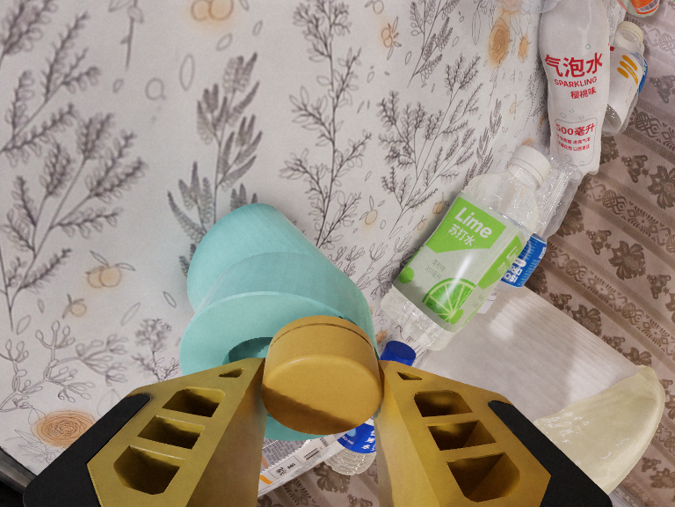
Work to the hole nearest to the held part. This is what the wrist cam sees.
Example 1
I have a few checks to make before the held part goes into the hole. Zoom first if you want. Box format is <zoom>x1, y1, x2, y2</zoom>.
<zoom>110, 140, 470, 500</zoom>
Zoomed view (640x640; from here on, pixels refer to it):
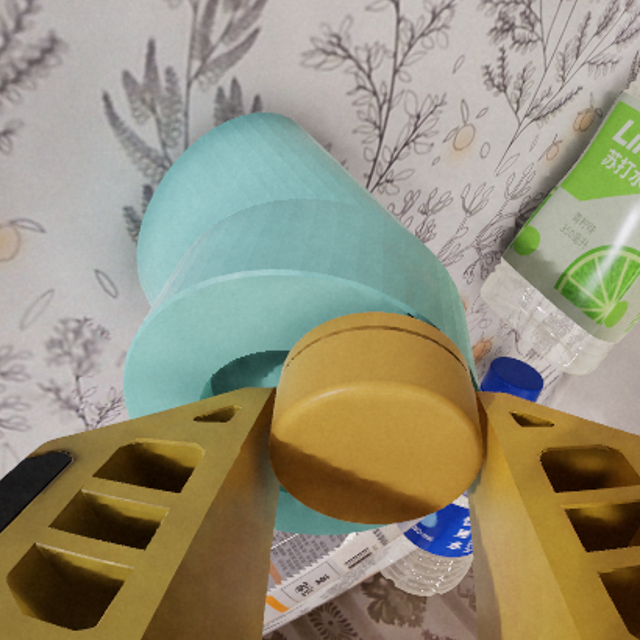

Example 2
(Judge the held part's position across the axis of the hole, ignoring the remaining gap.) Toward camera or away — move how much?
14.6 mm away from the camera.

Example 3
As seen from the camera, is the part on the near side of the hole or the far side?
near
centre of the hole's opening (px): [297, 430]
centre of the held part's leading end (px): [375, 388]
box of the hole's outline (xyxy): [197, 350, 400, 494]
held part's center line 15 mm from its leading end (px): [375, 459]
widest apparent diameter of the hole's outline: 204 px
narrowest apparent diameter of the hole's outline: 141 px
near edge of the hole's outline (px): [302, 351]
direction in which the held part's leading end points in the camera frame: [-0.04, -0.40, 0.92]
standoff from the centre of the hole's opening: 3.1 mm
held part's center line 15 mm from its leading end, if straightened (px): [373, 459]
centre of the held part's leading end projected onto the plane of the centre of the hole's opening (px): [376, 376]
